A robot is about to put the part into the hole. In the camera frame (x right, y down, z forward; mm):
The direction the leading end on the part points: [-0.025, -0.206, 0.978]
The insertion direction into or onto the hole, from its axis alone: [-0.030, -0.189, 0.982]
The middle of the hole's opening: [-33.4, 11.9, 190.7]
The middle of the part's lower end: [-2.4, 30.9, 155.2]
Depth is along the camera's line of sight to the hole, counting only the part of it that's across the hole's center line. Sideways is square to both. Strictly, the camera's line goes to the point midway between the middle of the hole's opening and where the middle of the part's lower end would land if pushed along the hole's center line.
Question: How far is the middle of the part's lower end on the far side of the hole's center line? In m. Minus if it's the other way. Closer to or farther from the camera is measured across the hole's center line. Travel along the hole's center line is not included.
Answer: 0.0048
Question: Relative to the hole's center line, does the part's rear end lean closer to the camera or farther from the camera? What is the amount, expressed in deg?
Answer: Farther, 1°
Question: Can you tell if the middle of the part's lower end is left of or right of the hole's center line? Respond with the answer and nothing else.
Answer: Right
